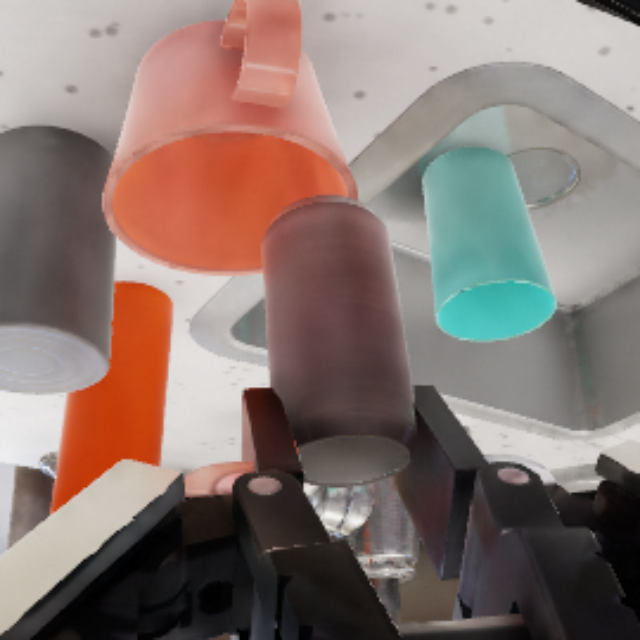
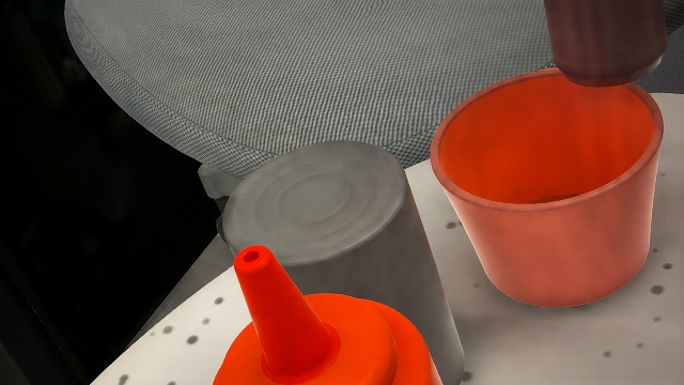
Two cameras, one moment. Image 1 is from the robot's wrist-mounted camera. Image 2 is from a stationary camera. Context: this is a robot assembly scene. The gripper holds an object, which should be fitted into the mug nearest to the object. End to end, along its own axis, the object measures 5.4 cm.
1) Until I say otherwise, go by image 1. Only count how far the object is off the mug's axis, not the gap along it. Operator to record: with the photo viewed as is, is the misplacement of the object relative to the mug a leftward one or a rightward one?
Rightward

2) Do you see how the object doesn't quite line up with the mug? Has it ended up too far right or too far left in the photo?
It's ended up too far right.

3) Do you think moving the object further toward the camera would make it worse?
Yes

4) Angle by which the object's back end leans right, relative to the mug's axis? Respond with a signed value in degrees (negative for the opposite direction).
1

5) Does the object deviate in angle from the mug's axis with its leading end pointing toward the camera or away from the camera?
away

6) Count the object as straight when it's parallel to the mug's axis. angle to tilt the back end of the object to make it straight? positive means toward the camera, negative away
-5°
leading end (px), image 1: [323, 231]
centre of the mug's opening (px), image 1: [230, 210]
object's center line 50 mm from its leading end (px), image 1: [345, 442]
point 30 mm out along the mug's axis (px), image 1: [233, 325]
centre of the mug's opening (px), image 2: [542, 133]
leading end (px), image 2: [611, 63]
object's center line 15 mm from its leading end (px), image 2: [603, 8]
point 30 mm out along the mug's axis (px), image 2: [523, 31]
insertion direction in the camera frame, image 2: [0.27, 0.76, 0.59]
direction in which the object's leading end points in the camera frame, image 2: [0.26, 0.81, 0.52]
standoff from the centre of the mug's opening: 11.1 mm
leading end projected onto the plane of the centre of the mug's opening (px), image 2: [616, 99]
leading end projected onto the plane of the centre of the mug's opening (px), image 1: [319, 190]
